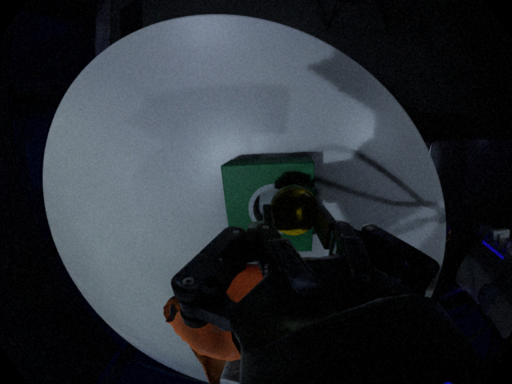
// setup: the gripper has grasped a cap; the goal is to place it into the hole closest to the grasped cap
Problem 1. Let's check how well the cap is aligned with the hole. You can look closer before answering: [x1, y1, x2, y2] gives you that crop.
[230, 110, 390, 270]
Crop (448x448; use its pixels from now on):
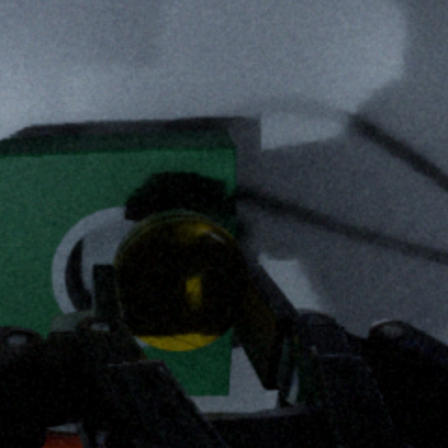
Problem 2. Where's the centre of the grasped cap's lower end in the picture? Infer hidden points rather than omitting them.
(176, 273)
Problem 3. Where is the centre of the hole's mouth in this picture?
(127, 280)
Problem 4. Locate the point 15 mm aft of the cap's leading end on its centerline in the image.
(183, 289)
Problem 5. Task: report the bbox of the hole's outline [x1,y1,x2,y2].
[64, 220, 191, 336]
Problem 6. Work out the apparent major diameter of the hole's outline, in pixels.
127 px
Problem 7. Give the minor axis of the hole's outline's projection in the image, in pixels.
115 px
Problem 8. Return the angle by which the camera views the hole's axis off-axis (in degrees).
24 degrees
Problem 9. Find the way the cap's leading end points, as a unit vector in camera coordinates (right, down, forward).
[0.03, -0.23, 0.97]
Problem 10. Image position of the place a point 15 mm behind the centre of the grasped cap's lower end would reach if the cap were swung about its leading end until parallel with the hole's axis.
(175, 293)
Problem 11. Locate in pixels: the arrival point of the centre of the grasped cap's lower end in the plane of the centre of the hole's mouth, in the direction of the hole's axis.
(176, 263)
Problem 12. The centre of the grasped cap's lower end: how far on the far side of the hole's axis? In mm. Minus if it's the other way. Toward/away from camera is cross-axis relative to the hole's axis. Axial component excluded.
-8
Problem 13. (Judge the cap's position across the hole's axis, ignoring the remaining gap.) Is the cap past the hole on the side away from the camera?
No
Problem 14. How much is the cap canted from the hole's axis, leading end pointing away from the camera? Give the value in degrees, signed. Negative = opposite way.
6
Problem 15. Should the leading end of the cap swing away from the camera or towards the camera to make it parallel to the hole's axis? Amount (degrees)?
Towards, 6 degrees
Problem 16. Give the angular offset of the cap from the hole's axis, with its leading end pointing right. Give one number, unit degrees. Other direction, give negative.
-7
